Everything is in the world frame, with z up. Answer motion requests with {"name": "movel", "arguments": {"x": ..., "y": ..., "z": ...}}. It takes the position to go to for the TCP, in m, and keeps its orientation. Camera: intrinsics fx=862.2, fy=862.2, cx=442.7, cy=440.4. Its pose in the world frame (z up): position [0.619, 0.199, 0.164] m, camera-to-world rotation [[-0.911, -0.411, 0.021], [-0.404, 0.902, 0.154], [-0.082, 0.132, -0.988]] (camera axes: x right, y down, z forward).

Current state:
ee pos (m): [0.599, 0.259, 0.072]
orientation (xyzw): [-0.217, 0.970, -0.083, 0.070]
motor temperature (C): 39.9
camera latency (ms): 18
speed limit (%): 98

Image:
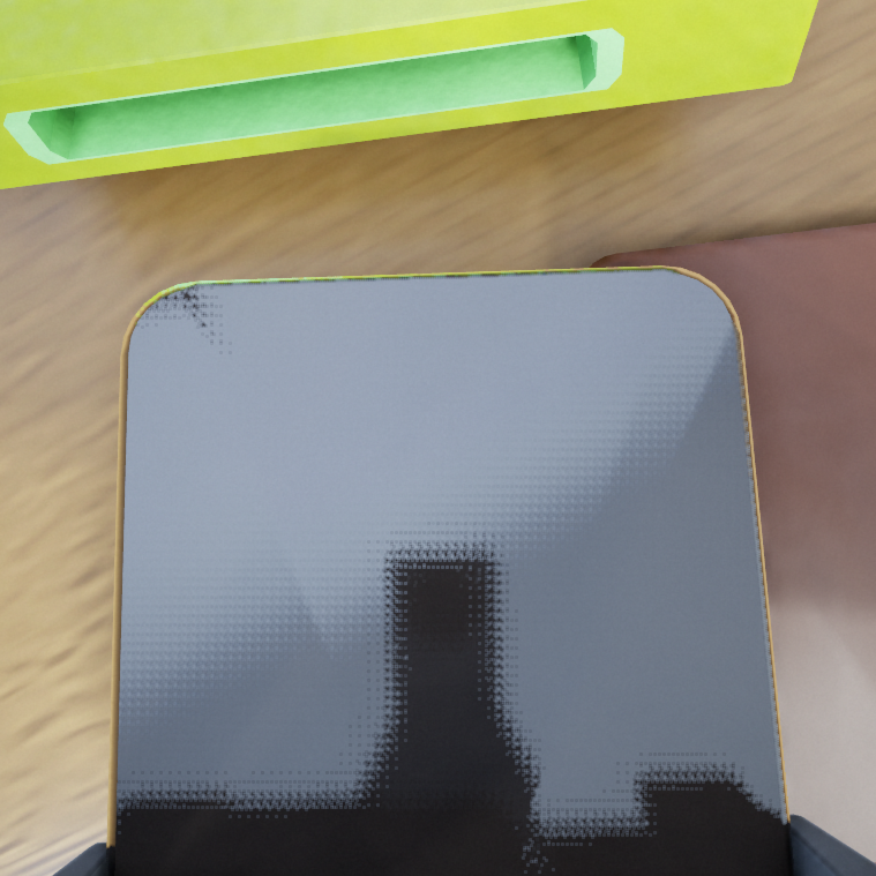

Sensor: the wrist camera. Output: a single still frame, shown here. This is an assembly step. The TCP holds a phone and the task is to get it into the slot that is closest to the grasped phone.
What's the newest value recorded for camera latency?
18 ms
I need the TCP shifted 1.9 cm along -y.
{"name": "movel", "arguments": {"x": 0.599, "y": 0.240, "z": 0.072}}
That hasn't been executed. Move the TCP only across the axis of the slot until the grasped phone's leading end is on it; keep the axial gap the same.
{"name": "movel", "arguments": {"x": 0.612, "y": 0.264, "z": 0.077}}
